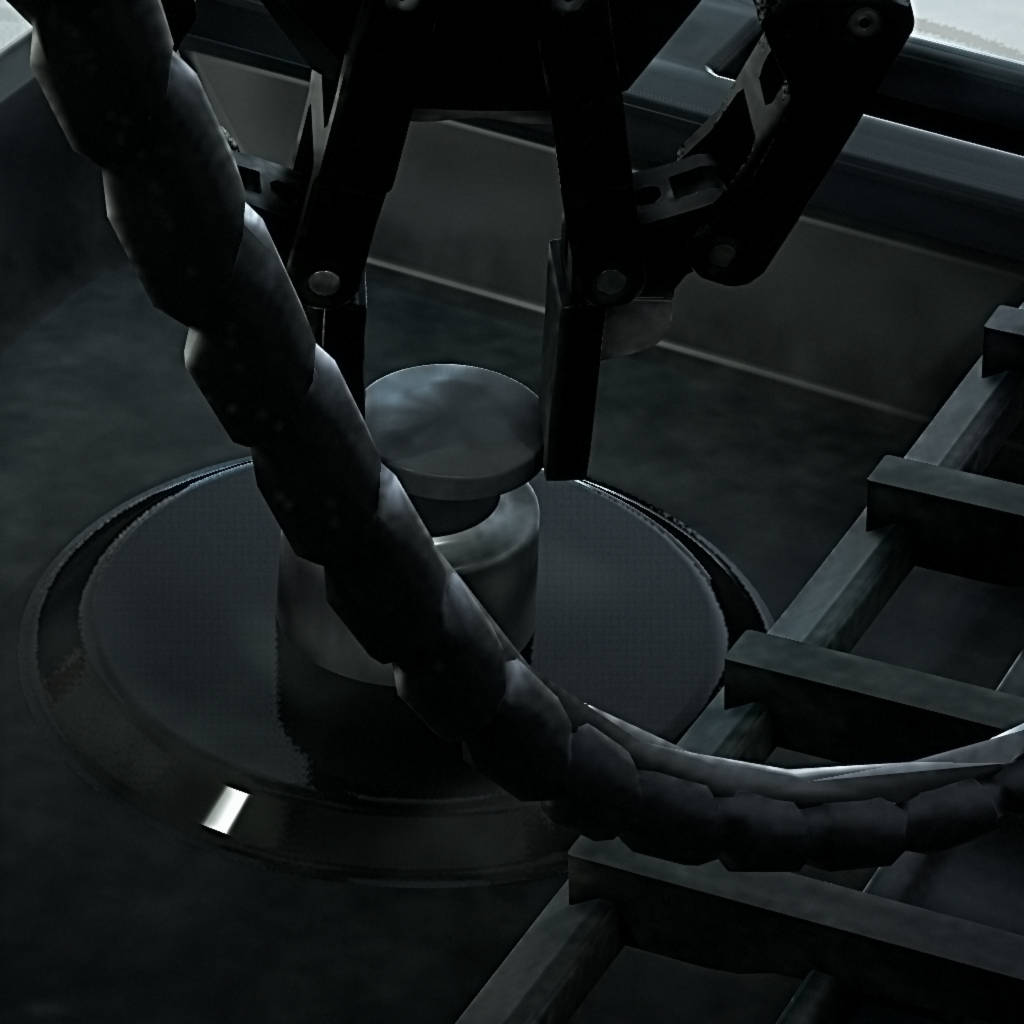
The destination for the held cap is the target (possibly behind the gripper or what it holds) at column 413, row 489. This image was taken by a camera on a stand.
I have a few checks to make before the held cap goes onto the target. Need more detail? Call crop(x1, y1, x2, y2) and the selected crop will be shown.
crop(190, 320, 630, 760)
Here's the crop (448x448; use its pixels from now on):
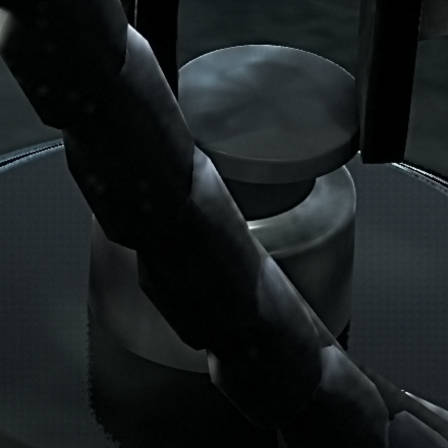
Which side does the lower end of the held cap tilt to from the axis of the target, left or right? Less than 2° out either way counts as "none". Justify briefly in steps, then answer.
Lower end at [264, 127]
10 mm back along its center line: [267, 79]
If it were straight, that would be at [267, 77]
The difference has a component of 0.2 px left
At about 5.92 px/mm, that's 0.2 / 5.92 = 0.0 mm
Its top leans asin(0.0 / 10) = 0° that way
So: none
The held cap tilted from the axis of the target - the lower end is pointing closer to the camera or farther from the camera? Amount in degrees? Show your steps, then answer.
If it were straight, the held cap would be seen about 58° from end-on
It's seen about 55° from end-on
Its top leans 58 - 55 = 3° closer to the camera, so its lower end points farther from the camera
So: 3° farther
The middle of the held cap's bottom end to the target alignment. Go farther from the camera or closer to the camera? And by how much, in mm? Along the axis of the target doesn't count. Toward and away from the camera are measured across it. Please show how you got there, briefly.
Lower end at [264, 127], target at [227, 172]
Gap along the axis ≈ 7.7 mm
Pushed straight on, it lands at [262, 165]
Its miss has a component of 8.8 px farther from the camera
Scale that way ≈ 3.11 px/mm
Offset = 8.8 / 3.11 = 2.8 mm
So: 2.8 mm closer
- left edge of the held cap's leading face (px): [163, 121]
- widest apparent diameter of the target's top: 190 px
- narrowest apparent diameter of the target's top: 101 px
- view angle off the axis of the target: 58°
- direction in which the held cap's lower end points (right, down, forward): [-0.06, 0.81, 0.59]
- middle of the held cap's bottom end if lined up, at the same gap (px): [229, 134]
